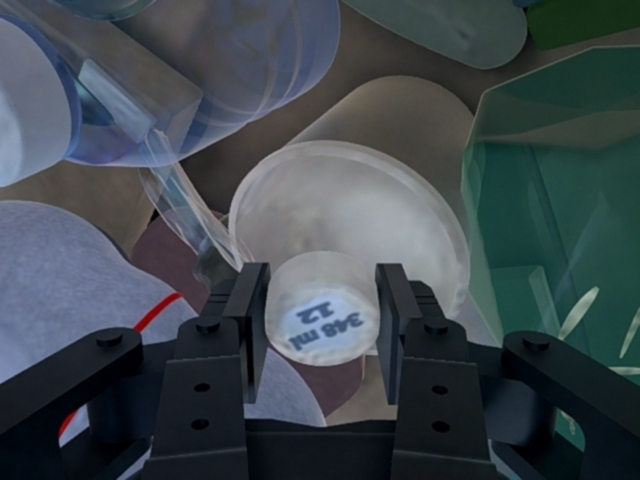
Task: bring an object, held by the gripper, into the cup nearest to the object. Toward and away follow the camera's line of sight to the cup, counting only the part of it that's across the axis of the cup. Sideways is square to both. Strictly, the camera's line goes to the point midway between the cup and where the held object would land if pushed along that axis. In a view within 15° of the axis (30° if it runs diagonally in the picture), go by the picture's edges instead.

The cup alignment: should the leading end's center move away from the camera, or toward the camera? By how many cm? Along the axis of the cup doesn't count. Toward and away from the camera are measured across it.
0.01 cm toward

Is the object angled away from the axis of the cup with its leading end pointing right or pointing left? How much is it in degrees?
19 deg left

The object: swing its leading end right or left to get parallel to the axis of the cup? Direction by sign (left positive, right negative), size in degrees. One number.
-19

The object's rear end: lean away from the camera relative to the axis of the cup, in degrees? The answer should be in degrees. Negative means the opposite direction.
-9

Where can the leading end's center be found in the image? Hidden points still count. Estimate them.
(322, 294)

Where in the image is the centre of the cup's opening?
(339, 262)

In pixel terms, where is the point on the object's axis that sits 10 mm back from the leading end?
(322, 318)

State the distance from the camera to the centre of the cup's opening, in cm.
16.9 cm

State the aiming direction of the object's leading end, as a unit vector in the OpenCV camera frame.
[0.00, -0.57, 0.82]

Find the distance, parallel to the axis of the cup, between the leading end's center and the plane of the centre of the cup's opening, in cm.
1.50 cm

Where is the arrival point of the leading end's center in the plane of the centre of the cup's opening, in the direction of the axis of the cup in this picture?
(340, 263)

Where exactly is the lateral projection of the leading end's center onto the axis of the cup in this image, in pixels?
(321, 293)
